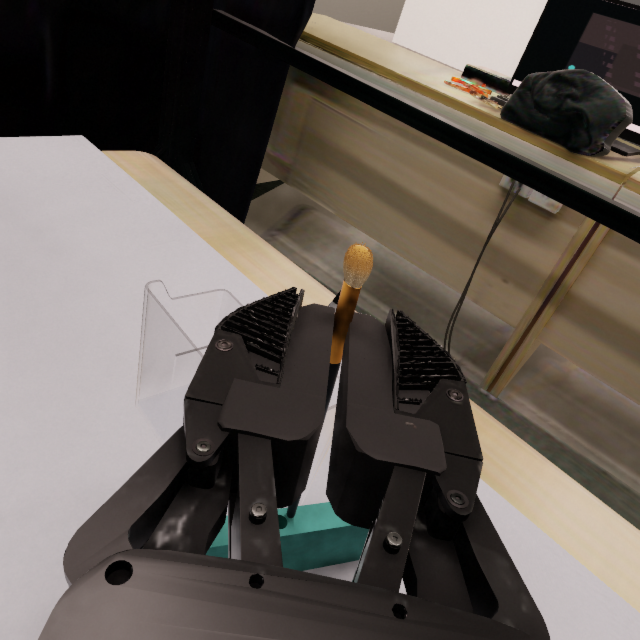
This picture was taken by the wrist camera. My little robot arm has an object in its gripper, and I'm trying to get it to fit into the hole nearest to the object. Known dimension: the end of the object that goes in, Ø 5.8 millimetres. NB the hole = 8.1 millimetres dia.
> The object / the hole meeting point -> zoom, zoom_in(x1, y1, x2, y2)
zoom_in(240, 460, 340, 560)
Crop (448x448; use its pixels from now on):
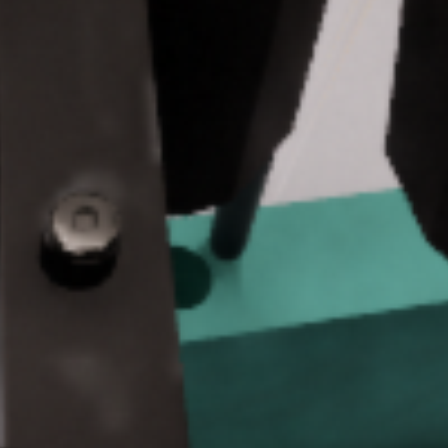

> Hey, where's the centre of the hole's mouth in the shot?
[178, 277]

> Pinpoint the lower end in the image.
[224, 252]

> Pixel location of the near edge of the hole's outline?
[166, 306]

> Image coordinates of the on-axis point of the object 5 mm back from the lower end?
[231, 227]

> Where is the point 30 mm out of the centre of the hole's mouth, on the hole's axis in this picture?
[244, 122]

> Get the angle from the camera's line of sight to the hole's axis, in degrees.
35°

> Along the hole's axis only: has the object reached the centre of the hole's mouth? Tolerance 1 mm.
Yes

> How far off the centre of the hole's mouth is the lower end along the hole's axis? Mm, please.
0 mm

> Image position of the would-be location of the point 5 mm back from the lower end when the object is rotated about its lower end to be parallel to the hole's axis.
[235, 228]

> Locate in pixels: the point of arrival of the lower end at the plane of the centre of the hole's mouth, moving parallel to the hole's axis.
[224, 252]

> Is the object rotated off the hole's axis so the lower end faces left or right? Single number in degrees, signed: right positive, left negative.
5

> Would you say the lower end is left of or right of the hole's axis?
Right

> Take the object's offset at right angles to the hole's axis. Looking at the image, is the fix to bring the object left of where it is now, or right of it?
The fix is to bring it left.

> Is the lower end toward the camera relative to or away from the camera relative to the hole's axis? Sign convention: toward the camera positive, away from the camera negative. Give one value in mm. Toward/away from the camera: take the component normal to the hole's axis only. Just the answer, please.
-6

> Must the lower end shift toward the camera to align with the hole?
Yes
